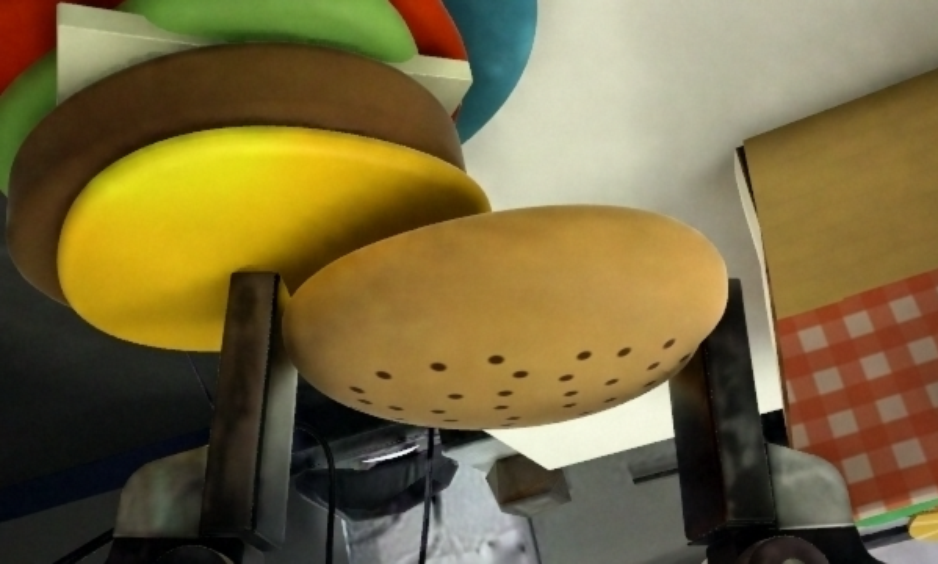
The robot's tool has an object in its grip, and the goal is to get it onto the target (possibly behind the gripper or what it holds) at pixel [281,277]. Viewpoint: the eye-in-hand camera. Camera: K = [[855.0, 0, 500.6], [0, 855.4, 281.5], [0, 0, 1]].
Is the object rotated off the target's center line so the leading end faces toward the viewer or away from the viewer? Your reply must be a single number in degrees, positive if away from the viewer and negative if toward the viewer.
-2
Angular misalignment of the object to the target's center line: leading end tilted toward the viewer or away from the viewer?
Toward
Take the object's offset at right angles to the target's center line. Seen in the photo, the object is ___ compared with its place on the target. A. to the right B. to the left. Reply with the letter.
A
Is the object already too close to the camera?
No
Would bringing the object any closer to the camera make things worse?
No
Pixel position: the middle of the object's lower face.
[499, 281]
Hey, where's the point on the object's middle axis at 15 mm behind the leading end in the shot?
[510, 372]
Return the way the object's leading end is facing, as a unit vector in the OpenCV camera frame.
[-0.12, -0.93, 0.35]
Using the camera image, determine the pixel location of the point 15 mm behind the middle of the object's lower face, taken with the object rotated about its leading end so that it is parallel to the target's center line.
[520, 369]
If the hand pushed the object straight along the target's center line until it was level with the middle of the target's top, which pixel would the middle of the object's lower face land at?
[491, 248]
